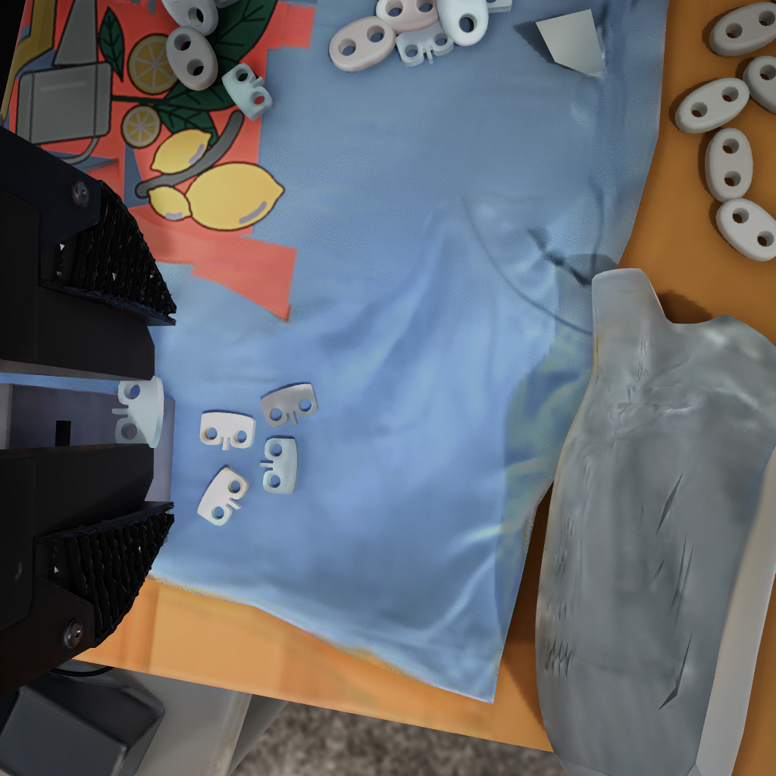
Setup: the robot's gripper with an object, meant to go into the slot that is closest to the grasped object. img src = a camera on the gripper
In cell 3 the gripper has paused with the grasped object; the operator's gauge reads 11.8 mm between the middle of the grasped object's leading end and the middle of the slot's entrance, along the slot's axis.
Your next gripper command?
Turn the object 6° anticlockwise, as seen from its tail end. Shift the object 13.6 mm toward the bottom of the picture and 3.0 mm nearer to the camera. Then slide it straight in.
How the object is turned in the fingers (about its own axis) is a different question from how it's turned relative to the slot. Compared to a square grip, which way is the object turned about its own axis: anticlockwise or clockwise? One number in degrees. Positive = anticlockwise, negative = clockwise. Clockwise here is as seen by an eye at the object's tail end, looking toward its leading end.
-7
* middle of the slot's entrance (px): (61, 463)
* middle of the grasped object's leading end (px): (115, 411)
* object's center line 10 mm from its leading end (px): (152, 411)
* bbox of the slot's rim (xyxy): [51, 420, 71, 507]
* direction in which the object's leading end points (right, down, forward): [-0.99, 0.00, 0.16]
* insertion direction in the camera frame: [-0.99, -0.03, 0.14]
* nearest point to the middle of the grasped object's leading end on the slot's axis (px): (105, 465)
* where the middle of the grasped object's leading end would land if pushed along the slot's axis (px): (71, 410)
